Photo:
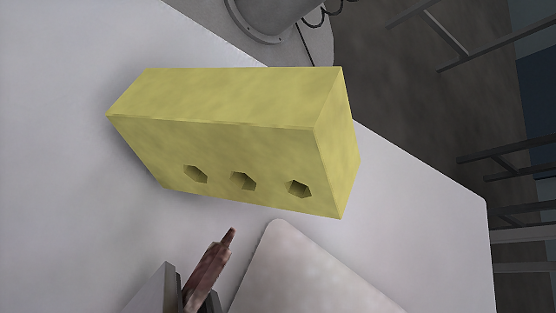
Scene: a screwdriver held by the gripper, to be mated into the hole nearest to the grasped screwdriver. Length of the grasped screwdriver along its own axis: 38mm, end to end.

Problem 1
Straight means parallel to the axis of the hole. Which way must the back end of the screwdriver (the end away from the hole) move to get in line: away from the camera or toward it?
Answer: Toward it
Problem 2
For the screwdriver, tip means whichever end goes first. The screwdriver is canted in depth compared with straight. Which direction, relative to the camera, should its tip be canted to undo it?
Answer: Away from the camera
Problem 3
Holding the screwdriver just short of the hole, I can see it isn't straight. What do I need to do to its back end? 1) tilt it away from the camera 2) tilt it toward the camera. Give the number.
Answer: 2
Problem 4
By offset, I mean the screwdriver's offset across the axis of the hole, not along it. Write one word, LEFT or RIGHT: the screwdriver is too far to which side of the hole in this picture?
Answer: RIGHT
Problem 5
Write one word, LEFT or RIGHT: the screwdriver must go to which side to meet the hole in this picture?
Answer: LEFT
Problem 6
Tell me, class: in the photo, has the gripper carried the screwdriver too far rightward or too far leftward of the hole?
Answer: It has carried it too far rightward.
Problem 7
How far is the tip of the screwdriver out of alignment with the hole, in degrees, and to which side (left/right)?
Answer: 4 degrees, right
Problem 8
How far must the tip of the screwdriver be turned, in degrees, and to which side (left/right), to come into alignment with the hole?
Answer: 4 degrees, left
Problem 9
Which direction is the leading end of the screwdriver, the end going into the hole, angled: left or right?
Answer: right
